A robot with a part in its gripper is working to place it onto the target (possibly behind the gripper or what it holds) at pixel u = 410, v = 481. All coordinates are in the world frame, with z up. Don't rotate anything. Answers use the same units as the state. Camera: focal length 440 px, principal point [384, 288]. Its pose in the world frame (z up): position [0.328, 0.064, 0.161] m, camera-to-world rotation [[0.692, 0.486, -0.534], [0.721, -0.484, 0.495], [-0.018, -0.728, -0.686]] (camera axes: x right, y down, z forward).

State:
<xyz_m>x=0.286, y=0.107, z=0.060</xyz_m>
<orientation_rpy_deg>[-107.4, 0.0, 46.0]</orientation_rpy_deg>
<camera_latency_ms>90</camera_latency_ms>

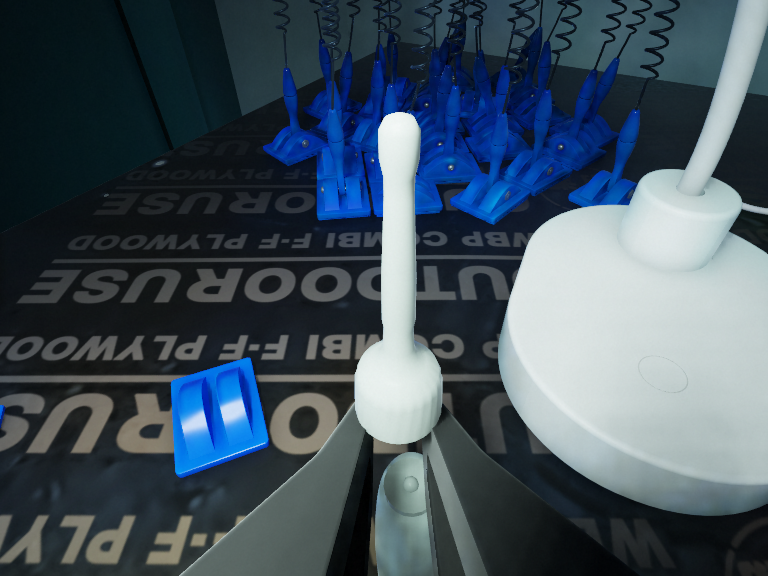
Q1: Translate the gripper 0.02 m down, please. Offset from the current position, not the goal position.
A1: x=0.000, y=0.000, z=-0.020

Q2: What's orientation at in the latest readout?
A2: [-107.4, 0.0, 46.0]

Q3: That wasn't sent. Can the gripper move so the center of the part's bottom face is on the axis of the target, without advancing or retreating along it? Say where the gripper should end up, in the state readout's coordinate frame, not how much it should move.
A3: x=0.291, y=0.106, z=0.060
